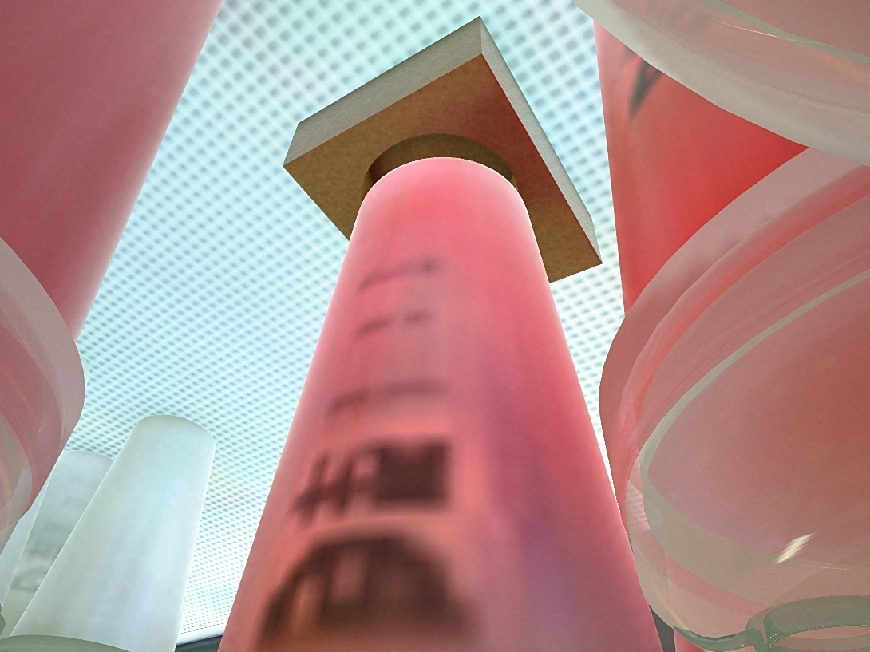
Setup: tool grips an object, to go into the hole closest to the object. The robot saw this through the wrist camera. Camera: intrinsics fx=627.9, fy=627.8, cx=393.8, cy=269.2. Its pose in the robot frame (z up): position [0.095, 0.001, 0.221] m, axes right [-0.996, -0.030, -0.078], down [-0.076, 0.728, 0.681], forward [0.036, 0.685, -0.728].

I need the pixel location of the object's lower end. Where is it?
(442, 226)

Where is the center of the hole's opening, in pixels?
(438, 202)

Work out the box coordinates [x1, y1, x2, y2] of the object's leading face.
[360, 154, 526, 285]

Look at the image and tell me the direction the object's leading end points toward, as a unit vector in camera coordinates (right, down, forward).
[0.06, -0.67, 0.74]

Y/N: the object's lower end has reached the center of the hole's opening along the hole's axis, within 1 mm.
no

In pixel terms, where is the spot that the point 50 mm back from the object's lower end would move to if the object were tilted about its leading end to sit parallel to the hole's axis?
(437, 348)

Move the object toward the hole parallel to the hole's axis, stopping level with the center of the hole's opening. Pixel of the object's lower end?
(444, 161)

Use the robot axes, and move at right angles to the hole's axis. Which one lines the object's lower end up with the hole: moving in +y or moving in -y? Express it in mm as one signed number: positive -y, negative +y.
-18

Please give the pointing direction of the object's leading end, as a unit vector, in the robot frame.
[0.02, 0.02, -1.00]

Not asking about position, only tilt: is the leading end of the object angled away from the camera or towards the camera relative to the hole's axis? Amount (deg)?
away, 0.9°

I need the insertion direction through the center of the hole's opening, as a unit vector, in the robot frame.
[0.00, 0.00, -1.00]

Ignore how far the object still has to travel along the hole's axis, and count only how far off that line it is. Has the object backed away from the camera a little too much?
No

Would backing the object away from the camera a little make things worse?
No

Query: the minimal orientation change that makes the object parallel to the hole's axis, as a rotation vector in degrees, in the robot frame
[-1, 1, 0]

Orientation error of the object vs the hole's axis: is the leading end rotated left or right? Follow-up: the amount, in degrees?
left, 1.0°

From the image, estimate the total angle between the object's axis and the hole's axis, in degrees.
1.3°
